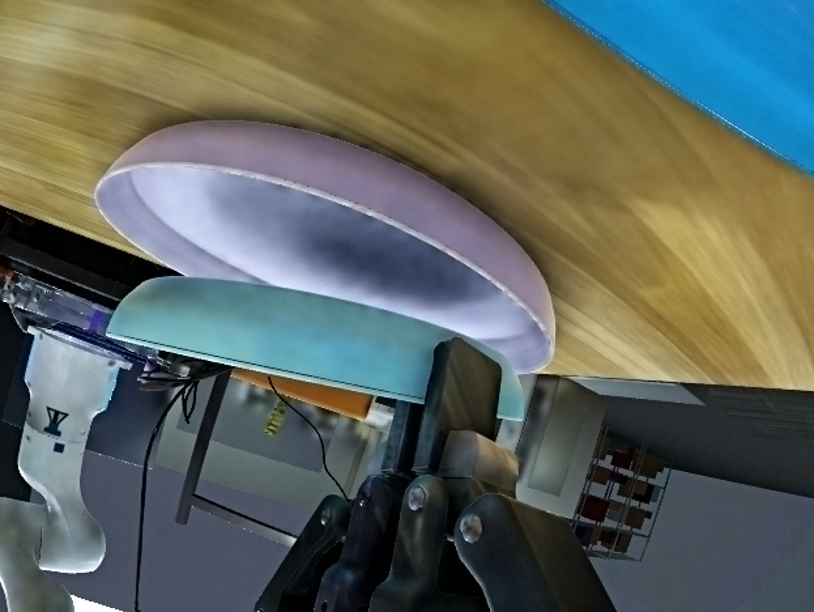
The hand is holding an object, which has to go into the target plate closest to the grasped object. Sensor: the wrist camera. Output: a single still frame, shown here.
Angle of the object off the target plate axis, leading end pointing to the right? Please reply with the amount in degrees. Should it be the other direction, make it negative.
-7.8
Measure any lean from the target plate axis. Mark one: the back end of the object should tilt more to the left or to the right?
left
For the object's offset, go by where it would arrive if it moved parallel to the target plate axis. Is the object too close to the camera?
Yes.
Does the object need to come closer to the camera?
No.
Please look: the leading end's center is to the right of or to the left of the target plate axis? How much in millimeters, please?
10 mm right
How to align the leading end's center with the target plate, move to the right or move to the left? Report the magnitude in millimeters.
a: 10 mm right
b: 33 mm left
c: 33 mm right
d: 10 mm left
d
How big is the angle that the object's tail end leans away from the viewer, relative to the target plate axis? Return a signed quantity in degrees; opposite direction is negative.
2.3
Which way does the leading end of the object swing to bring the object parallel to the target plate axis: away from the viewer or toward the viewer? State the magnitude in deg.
2.3° away
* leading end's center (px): (324, 327)
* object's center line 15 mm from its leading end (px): (317, 359)
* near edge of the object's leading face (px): (345, 297)
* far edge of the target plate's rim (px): (306, 327)
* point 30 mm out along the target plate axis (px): (294, 351)
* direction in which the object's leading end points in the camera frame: [0.20, -0.98, 0.03]
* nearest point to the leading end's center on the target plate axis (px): (303, 328)
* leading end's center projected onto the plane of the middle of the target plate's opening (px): (337, 291)
